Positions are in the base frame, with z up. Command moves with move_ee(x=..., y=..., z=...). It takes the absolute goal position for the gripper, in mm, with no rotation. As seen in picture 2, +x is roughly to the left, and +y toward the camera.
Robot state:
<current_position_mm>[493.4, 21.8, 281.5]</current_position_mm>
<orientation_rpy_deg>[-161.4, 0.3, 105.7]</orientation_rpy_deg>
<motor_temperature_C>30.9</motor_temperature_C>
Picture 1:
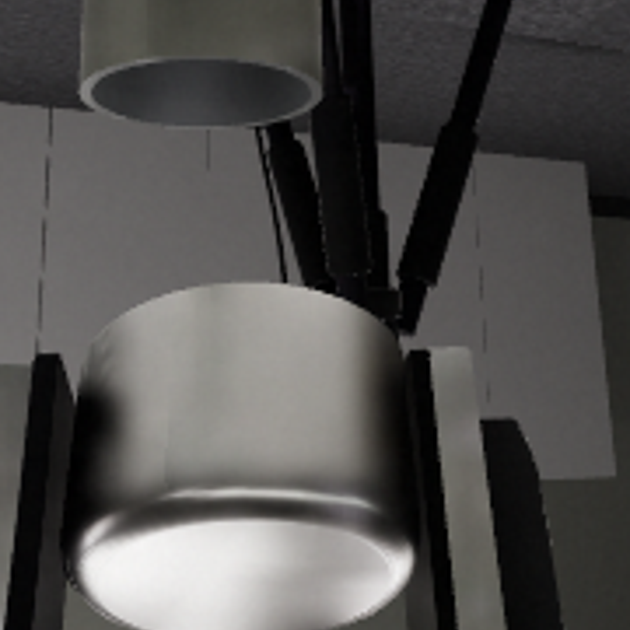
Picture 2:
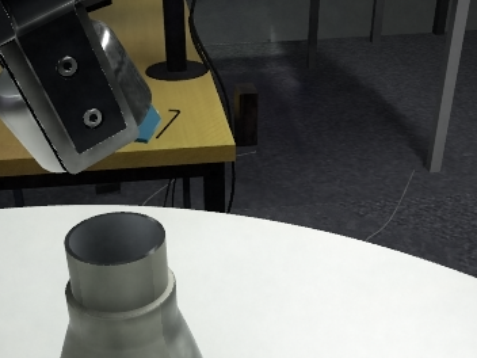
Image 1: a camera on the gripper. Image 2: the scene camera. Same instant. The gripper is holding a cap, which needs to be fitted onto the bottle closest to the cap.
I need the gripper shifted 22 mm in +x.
move_ee(x=515.4, y=21.8, z=281.5)
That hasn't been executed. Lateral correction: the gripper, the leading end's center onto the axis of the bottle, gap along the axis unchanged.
move_ee(x=491.5, y=27.1, z=281.5)
